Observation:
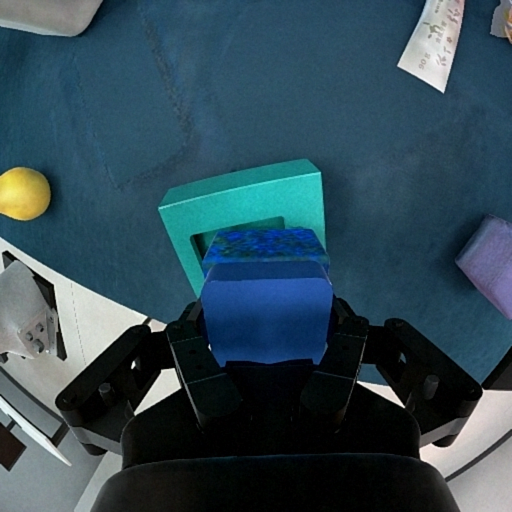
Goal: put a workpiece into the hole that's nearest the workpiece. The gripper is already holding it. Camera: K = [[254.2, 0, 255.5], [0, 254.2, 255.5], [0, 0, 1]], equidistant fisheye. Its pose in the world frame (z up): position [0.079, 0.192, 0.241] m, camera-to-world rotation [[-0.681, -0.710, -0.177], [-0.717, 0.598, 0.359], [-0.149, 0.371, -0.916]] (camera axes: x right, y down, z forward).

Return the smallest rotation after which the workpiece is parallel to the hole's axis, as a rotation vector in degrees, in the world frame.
[-4, -12, -1]
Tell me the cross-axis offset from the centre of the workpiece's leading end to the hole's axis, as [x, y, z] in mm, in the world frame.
[9.3, 8.9, 3.1]
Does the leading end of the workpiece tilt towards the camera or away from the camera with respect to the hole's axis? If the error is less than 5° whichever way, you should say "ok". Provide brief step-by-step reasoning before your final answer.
Leading end at (265, 274)
50 mm back along its center line: (267, 319)
If it were straight, that would be at (275, 332)
The difference has a component of 12.0 px towards the camera
At about 1.15 px/mm, that's 12.0 / 1.15 = 10.4 mm
Its rear end leans asin(10.4 / 50) = 12° that way, so its leading end points away from the camera
Answer: Away
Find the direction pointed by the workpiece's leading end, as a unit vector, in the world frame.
[0.11, 0.07, -0.99]
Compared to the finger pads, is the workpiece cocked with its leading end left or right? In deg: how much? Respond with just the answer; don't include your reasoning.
0°
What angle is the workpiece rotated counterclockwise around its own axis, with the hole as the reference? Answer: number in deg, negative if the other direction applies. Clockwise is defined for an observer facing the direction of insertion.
-9
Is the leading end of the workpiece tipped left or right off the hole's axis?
Right
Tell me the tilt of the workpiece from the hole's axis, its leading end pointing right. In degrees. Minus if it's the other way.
4
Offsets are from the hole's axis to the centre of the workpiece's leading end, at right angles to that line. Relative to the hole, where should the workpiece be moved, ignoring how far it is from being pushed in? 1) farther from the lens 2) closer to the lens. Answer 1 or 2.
2
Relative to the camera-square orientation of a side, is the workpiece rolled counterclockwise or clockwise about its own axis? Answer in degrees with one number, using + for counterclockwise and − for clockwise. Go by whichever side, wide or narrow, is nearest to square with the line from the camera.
-1
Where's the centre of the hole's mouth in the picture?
(245, 264)
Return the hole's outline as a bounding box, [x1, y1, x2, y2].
[188, 215, 294, 302]
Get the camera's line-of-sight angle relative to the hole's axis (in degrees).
37
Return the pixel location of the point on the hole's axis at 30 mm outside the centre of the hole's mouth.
(248, 293)
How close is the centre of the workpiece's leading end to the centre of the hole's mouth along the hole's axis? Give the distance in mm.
11.3 mm
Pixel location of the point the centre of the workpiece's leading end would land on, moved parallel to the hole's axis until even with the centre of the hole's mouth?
(264, 264)
